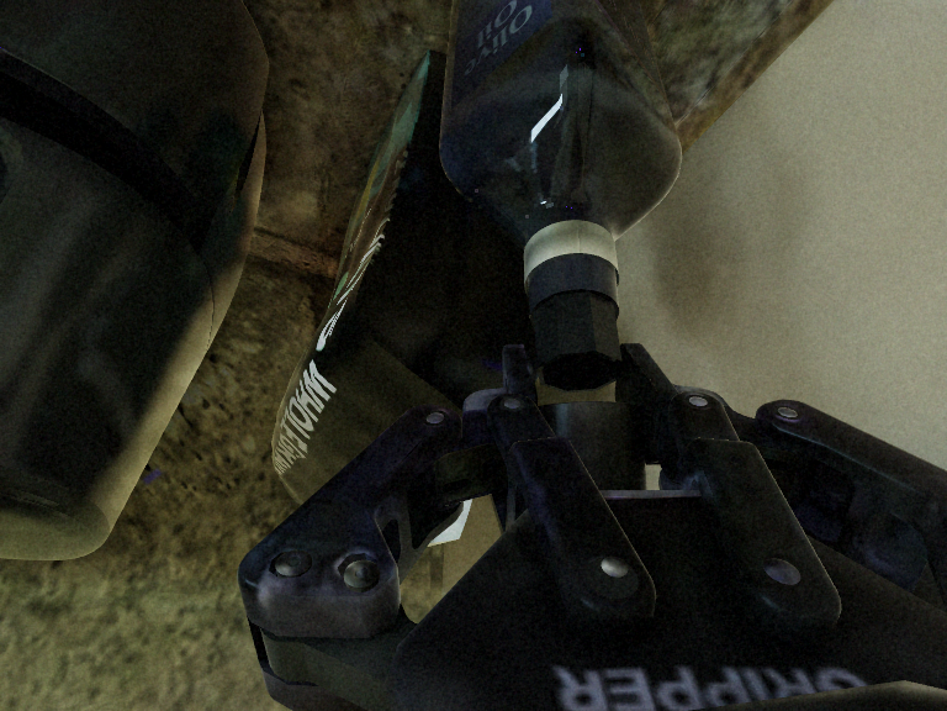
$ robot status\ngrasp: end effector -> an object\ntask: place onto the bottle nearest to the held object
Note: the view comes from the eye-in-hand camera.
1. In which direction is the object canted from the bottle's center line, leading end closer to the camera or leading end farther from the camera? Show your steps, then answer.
If it were straight, the object would be seen about 65° from end-on
It's seen about 82° from end-on
Its rear end leans 82 - 65 = 17° farther from the camera, so its leading end points closer to the camera
=> Closer

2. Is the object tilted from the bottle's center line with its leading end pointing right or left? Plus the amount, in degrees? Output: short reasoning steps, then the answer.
Leading end at [583, 409]
10 mm back along its center line: [585, 444]
If it were straight, that would be at [586, 442]
The difference has a component of 1.7 px left
At about 3.59 px/mm, that's 1.7 / 3.59 = 0.5 mm
Its rear end leans asin(0.5 / 10) = 3° that way, so its leading end points right
=> 3° right

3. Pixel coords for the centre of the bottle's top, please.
[579, 373]

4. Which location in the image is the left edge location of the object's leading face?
[528, 411]

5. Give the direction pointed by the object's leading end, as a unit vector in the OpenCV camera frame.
[0.00, -0.97, 0.25]

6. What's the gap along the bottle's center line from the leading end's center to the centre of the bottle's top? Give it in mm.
12.6 mm

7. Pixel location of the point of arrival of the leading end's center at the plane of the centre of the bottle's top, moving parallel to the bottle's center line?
[579, 372]
